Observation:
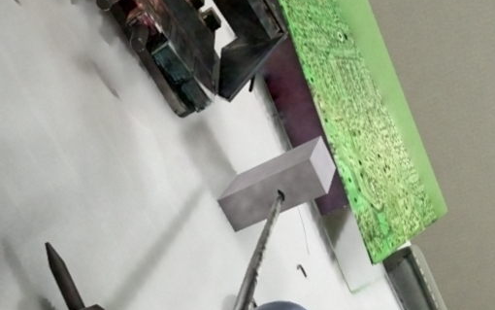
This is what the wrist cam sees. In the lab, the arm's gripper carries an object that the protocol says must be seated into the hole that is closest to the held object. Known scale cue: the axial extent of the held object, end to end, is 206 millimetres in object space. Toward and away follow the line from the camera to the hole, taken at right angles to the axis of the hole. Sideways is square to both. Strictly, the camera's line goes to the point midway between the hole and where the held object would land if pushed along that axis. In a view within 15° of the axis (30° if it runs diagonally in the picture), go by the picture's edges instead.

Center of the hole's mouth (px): [281, 195]
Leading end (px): [280, 197]
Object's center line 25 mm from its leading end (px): [271, 221]
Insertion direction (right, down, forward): [0.16, -0.48, 0.86]
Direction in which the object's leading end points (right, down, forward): [0.13, -0.54, 0.83]
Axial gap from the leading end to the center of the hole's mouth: 0.2 cm
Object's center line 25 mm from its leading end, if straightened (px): [269, 218]
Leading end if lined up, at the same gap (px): [281, 196]

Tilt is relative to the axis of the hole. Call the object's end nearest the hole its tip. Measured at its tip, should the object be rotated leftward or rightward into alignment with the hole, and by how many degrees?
Rightward, 3°

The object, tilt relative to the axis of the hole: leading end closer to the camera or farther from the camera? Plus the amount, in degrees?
2° closer

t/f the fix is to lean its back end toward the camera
true
